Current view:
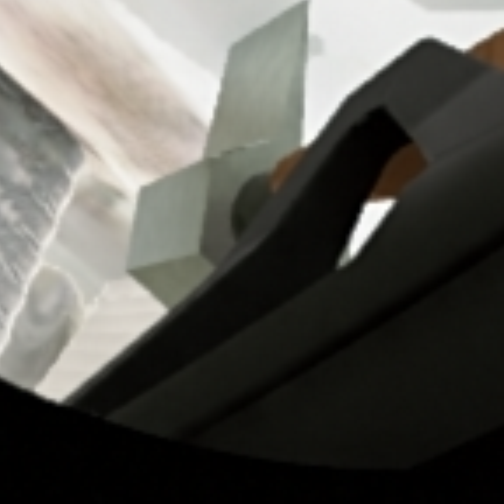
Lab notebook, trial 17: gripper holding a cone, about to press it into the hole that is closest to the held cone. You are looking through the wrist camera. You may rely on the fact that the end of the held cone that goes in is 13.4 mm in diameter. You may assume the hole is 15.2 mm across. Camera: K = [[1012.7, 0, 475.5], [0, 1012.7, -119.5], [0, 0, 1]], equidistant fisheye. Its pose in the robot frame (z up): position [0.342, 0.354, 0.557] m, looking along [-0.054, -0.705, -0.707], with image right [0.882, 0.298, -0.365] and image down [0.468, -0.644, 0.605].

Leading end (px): [287, 187]

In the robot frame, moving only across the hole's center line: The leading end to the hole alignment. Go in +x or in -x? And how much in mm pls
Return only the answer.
3 mm +x
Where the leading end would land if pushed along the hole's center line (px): [269, 193]
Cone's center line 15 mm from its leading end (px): [370, 158]

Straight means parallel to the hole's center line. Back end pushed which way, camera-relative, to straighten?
Toward the camera.

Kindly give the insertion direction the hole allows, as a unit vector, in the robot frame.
[-0.40, -0.92, 0.00]
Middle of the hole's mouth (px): [281, 223]
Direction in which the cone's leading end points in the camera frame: [-0.79, 0.41, 0.45]

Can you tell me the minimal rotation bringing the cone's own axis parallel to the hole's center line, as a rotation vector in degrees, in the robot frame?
[12, -5, 9]
